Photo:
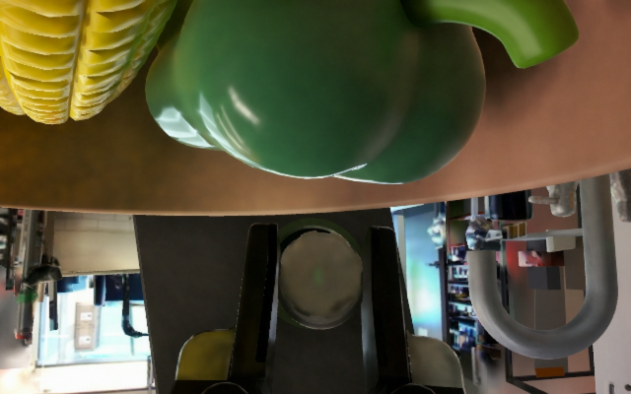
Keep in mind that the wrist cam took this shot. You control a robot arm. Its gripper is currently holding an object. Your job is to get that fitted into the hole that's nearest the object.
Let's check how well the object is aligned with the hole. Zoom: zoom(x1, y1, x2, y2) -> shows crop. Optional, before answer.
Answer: zoom(230, 180, 440, 390)
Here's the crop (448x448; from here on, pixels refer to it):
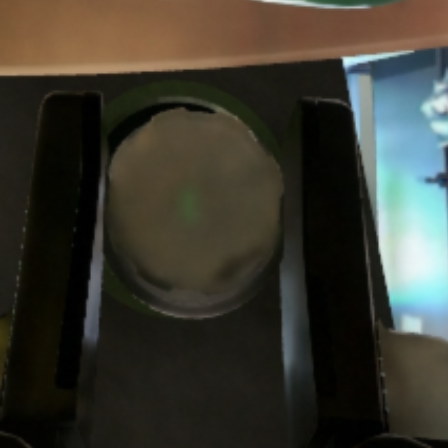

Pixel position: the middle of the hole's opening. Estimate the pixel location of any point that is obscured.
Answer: [177, 197]

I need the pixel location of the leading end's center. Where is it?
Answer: [193, 216]

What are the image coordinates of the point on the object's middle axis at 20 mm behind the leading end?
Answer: [193, 206]

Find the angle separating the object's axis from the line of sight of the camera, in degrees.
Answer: 3.1 degrees

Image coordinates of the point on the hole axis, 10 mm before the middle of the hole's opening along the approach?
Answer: [177, 200]

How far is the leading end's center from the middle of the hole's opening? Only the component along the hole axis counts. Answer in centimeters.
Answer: Can't tell exactly from nearly end-on: roughly 0 to 1.6 cm. A side view would settle it.

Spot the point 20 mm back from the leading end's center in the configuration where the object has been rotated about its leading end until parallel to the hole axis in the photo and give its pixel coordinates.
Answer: [195, 225]

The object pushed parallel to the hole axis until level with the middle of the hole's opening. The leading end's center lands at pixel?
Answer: [192, 212]

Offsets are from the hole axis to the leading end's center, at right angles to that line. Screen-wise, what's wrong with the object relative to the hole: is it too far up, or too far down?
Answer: It's too far down on the screen.

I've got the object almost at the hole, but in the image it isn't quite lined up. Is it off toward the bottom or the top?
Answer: bottom

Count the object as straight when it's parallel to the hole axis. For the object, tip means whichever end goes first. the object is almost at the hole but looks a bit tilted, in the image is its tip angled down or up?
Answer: its tip is angled down.

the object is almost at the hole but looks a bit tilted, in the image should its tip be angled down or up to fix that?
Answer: its tip should be angled up.
